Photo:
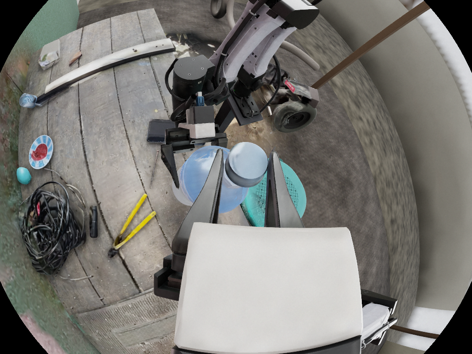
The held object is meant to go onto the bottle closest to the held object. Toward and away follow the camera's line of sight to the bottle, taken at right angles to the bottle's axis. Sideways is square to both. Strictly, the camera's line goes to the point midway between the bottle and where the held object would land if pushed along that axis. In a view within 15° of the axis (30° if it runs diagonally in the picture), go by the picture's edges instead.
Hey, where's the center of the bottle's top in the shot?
(238, 171)
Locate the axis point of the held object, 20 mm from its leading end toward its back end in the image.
(250, 159)
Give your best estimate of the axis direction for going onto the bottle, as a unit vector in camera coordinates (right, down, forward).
[-0.35, 0.18, 0.92]
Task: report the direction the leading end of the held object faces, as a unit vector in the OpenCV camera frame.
[-0.14, 0.26, 0.96]
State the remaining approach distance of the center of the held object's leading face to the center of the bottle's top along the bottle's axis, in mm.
13.5 mm
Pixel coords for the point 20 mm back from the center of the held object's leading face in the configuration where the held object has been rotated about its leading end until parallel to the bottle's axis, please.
(255, 161)
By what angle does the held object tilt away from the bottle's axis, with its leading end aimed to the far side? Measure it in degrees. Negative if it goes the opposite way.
9
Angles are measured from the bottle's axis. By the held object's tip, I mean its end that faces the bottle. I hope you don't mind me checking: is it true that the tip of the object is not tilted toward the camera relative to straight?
Yes
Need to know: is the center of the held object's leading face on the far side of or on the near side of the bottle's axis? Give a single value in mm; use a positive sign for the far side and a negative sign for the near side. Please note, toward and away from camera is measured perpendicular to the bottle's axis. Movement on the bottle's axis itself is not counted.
0.3
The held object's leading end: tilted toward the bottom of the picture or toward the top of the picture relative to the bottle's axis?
down
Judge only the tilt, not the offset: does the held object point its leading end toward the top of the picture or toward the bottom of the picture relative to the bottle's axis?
down
